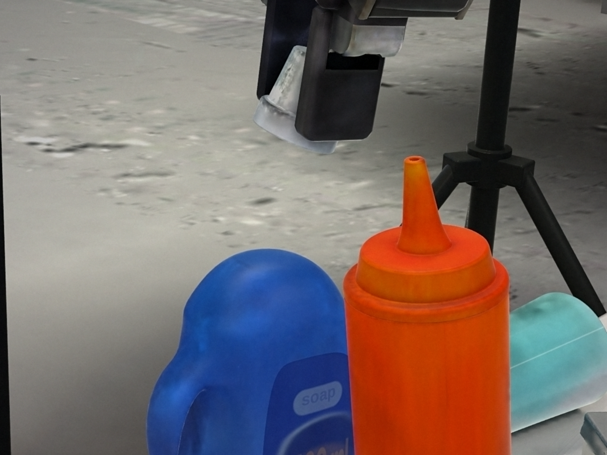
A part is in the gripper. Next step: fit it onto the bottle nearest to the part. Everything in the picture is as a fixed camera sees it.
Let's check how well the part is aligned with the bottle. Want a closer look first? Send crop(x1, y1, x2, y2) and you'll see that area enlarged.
crop(150, 60, 370, 280)
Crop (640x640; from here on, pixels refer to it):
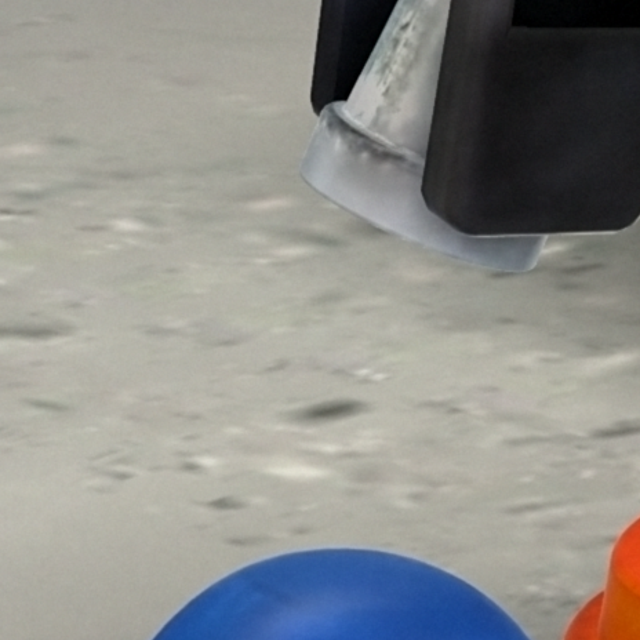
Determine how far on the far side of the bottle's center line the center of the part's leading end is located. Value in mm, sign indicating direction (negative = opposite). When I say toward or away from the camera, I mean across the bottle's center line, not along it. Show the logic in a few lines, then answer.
Leading end at (415, 219), bottle at (329, 568)
Gap along the axis ≈ 37.6 mm
Pushed straight on, it lands at (396, 570)
Its miss has a component of 1.5 px farther from the camera
Scale that way ≈ 3.67 px/mm
Offset = 1.5 / 3.67 = 0.4 mm
Answer: 0.4
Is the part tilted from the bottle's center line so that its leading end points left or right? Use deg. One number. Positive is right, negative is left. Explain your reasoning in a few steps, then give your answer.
Leading end at (415, 219)
10 mm back along its center line: (454, 127)
If it were straight, that would be at (421, 122)
The difference has a component of 33.4 px right
At about 10.13 px/mm, that's 33.4 / 10.13 = 3.3 mm
Its tail end leans asin(3.3 / 10) = 19° that way, so its leading end points left
Answer: -19
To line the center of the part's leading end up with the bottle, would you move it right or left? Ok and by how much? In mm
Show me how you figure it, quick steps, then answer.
Leading end at (415, 219), bottle at (329, 568)
Gap along the axis ≈ 37.6 mm
Pushed straight on, it lands at (396, 570)
Its miss has a component of 67.7 px right
Scale that way ≈ 9.77 px/mm
Offset = 67.7 / 9.77 = 6.9 mm
Answer: left, 6.9 mm
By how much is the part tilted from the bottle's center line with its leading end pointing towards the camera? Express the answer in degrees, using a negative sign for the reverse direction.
6
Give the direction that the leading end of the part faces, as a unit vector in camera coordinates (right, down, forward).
[-0.38, 0.89, 0.24]
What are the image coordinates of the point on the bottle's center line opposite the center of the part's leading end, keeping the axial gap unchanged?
(346, 217)
